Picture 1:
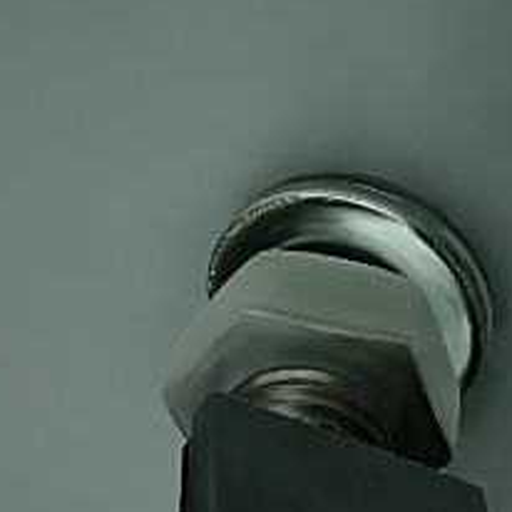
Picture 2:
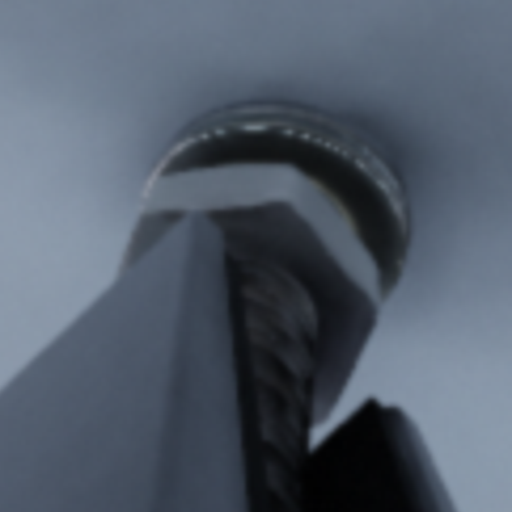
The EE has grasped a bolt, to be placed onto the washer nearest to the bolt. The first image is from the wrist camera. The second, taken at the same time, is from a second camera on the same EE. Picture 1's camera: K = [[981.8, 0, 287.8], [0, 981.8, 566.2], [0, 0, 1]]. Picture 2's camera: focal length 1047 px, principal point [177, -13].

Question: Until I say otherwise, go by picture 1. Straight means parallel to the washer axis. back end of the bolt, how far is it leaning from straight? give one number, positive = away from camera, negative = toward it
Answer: -3°

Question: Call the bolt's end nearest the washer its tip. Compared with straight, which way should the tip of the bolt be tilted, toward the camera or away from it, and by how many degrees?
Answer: Toward the camera, 3°

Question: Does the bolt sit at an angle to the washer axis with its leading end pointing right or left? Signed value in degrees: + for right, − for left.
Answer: -10

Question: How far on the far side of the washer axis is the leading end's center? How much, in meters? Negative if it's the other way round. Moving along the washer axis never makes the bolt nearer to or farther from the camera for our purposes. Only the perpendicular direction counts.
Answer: -0.0024

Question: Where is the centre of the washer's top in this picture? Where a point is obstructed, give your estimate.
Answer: [338, 327]

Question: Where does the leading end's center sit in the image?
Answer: [322, 359]

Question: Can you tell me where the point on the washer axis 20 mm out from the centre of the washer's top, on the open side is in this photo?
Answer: [283, 436]

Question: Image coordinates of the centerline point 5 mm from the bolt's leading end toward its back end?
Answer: [316, 388]

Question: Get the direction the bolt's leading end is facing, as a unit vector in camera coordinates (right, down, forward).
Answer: [0.17, -0.79, 0.58]

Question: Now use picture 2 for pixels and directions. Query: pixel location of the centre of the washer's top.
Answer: [268, 238]

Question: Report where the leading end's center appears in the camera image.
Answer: [244, 272]

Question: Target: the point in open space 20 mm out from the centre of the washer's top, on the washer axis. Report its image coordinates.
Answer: [248, 344]

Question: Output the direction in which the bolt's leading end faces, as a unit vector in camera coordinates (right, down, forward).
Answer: [0.16, -0.24, 0.96]

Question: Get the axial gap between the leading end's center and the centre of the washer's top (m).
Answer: 0.0088 m

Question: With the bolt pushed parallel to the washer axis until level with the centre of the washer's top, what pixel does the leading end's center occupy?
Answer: [253, 229]

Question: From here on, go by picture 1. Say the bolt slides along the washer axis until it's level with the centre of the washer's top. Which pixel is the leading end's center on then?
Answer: [345, 314]
